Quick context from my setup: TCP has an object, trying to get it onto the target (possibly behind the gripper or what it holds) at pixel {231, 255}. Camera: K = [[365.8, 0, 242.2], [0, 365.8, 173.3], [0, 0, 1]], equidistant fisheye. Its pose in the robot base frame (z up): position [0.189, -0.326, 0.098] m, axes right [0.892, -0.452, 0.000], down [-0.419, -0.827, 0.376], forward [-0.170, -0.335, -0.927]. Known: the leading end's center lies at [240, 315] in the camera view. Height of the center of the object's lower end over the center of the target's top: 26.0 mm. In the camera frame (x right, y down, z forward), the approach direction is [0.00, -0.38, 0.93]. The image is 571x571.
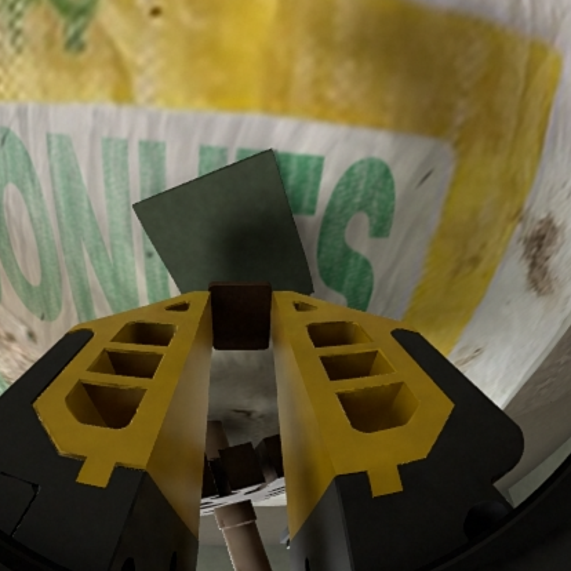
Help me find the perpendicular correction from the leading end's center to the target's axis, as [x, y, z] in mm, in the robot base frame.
[-1.7, 3.1, 0.0]

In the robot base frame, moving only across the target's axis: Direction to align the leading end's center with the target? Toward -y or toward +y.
+y

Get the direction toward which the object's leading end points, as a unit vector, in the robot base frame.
[-0.02, -0.04, -1.00]

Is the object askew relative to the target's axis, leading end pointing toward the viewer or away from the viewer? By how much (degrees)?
Away, 3 degrees

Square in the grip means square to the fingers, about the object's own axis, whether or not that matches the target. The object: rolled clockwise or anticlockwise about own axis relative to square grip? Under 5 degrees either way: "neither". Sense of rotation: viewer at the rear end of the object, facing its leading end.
neither
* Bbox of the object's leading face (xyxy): [208, 280, 271, 345]
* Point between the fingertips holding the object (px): [240, 306]
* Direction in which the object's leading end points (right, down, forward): [0.00, -0.33, 0.94]
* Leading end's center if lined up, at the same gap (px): [229, 310]
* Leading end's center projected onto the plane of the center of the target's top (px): [240, 260]
